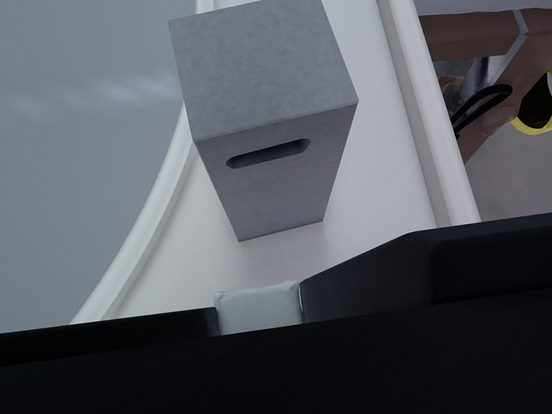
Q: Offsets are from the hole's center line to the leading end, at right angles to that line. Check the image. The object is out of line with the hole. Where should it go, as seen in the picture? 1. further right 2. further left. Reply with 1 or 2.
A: 1
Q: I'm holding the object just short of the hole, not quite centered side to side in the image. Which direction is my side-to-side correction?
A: Rightward.
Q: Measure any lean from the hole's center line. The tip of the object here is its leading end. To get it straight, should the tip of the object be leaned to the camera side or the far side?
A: Lean it 6° to the far side.
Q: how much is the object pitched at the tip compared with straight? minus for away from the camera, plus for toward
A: +6°
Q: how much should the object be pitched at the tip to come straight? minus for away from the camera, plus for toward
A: -6°
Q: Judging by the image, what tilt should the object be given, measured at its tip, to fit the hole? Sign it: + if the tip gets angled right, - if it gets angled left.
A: -7°
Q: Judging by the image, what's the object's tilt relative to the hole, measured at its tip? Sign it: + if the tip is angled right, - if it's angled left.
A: 7°
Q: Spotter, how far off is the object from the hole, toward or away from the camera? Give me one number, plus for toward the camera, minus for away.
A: -2.4 mm
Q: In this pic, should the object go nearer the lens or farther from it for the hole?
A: Nearer
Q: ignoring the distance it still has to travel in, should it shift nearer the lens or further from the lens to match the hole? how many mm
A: nearer the lens, 2.4 mm
